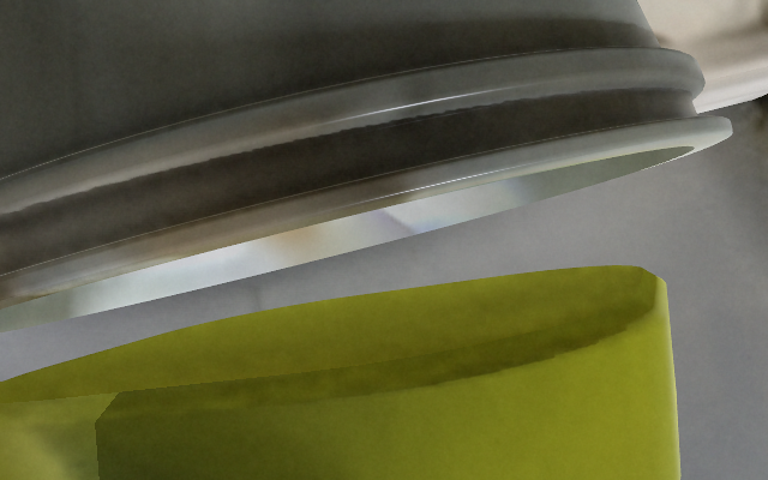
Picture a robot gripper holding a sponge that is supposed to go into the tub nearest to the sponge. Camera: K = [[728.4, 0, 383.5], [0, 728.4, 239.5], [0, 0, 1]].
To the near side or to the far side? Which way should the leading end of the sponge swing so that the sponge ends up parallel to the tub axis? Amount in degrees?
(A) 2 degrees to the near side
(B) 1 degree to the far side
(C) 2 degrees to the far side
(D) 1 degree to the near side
C
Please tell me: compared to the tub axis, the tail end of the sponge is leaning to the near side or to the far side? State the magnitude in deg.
2 degrees to the far side
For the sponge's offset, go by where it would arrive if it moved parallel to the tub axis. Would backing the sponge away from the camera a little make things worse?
No
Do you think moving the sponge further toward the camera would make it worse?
Yes
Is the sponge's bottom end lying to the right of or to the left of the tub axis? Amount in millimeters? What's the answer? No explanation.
1 mm left
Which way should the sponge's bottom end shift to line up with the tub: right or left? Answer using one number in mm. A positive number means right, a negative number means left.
1
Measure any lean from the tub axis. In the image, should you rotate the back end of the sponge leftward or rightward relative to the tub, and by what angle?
Rightward, 5°
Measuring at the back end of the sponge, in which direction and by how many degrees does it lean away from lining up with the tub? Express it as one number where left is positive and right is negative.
+5°
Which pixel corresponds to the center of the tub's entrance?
(319, 245)
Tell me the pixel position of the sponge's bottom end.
(333, 319)
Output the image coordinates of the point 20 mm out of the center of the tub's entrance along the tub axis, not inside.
(350, 360)
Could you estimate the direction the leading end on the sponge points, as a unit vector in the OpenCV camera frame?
[-0.17, -0.99, 0.00]
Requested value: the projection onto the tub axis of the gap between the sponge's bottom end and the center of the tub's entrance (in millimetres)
11
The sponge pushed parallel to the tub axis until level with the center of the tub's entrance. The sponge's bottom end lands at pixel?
(312, 240)
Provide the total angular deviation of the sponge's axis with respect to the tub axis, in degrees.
6
